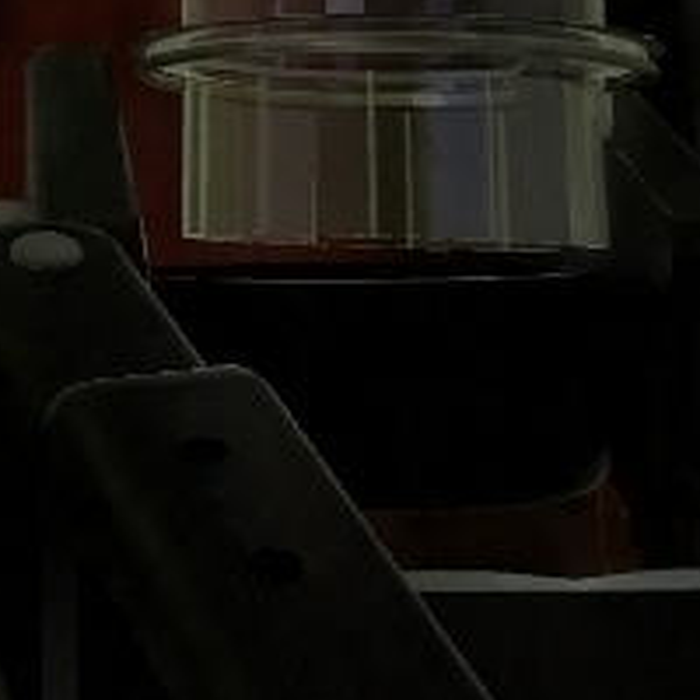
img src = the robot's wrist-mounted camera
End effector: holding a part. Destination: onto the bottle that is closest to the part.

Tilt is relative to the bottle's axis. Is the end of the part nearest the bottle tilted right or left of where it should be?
left

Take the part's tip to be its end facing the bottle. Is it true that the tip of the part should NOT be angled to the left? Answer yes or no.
yes

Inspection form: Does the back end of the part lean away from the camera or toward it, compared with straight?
The back end leans 3.0° away from the camera.

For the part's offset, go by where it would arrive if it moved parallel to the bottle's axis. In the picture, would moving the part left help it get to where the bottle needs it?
No

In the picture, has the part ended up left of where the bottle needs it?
Yes

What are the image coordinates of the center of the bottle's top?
(392, 243)

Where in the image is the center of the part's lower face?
(342, 268)

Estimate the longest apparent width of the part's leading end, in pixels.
504

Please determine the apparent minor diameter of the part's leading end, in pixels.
22

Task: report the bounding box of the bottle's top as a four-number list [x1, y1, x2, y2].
[183, 233, 612, 251]

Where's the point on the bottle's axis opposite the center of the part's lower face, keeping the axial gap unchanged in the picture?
(393, 270)

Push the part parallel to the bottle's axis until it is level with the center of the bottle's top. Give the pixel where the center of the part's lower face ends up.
(342, 241)
